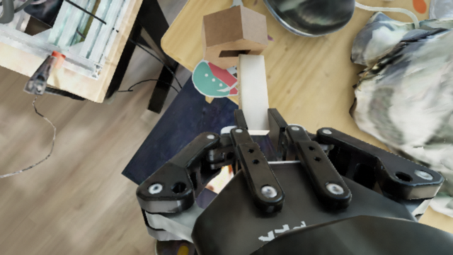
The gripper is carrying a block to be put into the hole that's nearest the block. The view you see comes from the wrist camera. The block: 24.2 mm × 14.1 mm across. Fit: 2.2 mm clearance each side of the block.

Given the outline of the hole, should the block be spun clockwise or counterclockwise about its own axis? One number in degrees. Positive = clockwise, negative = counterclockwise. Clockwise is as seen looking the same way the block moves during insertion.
2
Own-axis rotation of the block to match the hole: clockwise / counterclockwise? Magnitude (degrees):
2° clockwise
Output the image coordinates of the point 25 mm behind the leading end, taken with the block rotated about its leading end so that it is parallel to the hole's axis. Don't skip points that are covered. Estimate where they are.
x=252, y=84
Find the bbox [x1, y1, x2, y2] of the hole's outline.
[218, 49, 251, 57]
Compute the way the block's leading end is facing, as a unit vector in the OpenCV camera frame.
[-0.02, -0.95, 0.31]
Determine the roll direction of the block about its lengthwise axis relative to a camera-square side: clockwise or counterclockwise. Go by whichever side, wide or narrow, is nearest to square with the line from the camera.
clockwise
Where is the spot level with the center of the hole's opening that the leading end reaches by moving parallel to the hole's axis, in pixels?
x=249, y=53
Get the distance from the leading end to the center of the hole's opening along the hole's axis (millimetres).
6
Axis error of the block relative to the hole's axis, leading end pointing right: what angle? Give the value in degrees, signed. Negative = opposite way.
2
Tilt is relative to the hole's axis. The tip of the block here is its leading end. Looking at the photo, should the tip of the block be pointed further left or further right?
It should be pointed further left.
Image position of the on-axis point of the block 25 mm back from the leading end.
x=251, y=81
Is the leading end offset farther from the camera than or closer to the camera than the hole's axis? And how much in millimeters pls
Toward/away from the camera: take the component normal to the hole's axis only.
Hard to tell from this view: probably between 1 mm farther and 13 mm farther. I'd look again from closer, or from another side.
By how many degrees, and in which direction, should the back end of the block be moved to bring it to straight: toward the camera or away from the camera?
20°, away from the camera
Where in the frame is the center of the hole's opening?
x=234, y=53
